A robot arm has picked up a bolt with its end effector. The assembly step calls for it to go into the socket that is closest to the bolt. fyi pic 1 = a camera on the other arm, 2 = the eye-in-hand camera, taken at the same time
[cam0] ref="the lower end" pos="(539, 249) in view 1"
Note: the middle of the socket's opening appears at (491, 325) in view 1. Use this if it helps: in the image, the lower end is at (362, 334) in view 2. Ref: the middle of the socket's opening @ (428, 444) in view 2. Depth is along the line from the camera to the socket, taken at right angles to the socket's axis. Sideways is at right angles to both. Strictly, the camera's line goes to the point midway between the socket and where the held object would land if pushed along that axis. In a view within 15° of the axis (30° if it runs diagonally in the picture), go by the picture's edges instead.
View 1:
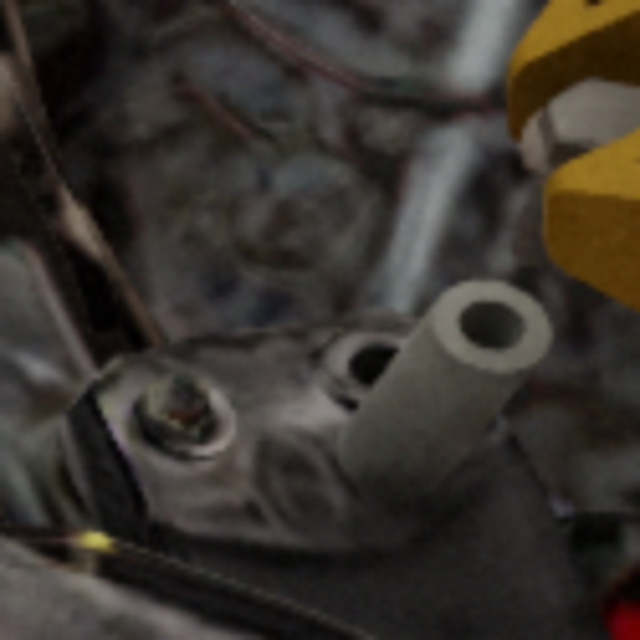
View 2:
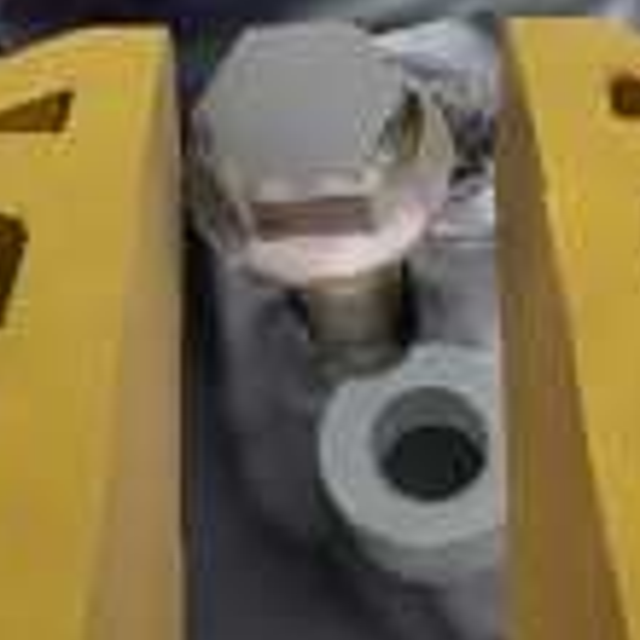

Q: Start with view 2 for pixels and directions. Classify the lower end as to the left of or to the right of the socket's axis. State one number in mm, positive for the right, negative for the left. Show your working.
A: Lower end at (362, 334), socket at (428, 444)
Gap along the axis ≈ 20.4 mm
Pushed straight in, it lands at (379, 394)
Its miss has a component of 48.9 px to the left
Scale that way ≈ 14.55 px/mm
Offset = 48.9 / 14.55 = 3.4 mm
Answer: -3.4
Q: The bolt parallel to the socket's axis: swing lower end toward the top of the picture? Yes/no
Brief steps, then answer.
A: Lower end at (362, 334)
20 mm back along its center line: (325, 180)
If it were straight, that would be at (339, 251)
The difference has a component of 73.5 px toward the top of the picture
At about 18.38 px/mm, that's 73.5 / 18.38 = 4.0 mm
Its rear end leans asin(4.0 / 20) = 12° that way, so its lower end points toward the bottom of the picture
Answer: Yes
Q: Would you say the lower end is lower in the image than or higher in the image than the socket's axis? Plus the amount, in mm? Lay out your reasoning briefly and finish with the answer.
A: Lower end at (362, 334), socket at (428, 444)
Gap along the axis ≈ 20.4 mm
Pushed straight in, it lands at (379, 394)
Its miss has a component of 51.6 px toward the top of the picture
Scale that way ≈ 13.44 px/mm
Offset = 51.6 / 13.44 = 3.8 mm
Answer: Higher, 3.8 mm
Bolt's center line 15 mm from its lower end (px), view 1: (572, 176)
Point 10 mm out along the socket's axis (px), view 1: (527, 279)
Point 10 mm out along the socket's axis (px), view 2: (425, 421)
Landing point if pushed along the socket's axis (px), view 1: (465, 345)
